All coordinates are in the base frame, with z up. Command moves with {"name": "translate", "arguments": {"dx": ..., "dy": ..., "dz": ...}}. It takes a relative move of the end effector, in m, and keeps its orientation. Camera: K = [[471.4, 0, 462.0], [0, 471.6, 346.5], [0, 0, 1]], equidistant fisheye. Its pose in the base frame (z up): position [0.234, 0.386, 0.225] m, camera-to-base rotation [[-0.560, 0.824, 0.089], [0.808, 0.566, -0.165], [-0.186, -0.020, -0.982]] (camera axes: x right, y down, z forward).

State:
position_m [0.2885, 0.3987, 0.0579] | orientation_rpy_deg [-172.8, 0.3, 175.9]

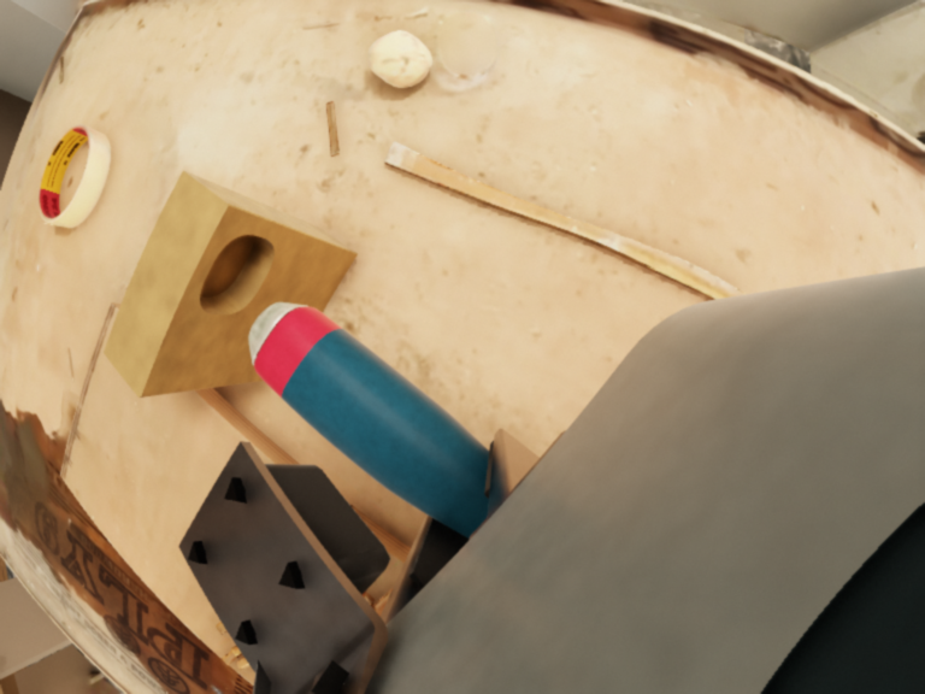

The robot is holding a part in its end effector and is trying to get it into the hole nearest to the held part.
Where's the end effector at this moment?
[0.2885, 0.3987, 0.0579]
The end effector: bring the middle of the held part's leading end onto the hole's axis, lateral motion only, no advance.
{"name": "translate", "arguments": {"dx": -0.0064, "dy": 0.0000, "dz": -0.0002}}
